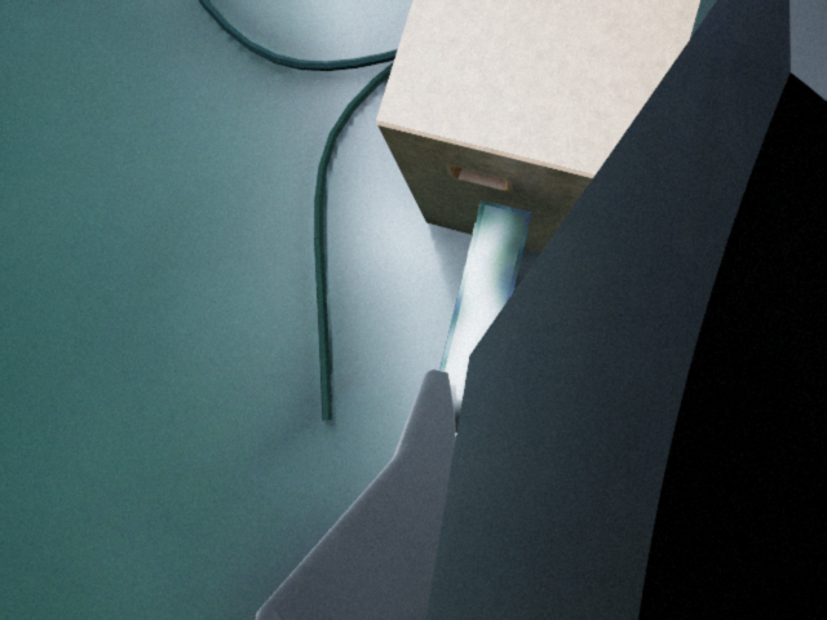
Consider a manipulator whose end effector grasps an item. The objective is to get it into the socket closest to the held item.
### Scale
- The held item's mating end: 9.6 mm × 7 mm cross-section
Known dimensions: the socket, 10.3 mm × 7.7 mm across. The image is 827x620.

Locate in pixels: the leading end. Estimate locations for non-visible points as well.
[505, 208]

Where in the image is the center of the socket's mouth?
[479, 178]

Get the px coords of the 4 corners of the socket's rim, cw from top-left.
[450, 165], [506, 179], [507, 191], [453, 177]

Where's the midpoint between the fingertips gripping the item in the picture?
[460, 400]

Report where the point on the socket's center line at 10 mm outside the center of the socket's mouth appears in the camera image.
[463, 231]

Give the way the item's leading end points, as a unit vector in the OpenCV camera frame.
[0.29, -0.95, 0.09]

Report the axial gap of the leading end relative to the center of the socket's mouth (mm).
4.2 mm

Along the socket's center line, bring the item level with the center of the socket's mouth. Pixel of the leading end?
[512, 185]

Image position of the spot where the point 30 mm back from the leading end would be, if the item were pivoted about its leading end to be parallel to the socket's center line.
[458, 371]

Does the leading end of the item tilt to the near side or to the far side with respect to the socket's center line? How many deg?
0°

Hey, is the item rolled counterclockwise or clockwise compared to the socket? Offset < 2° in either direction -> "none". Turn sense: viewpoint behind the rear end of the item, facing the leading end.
Clockwise

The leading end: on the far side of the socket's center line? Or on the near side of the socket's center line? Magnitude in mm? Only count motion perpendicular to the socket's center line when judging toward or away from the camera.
Near side, 1.6 mm
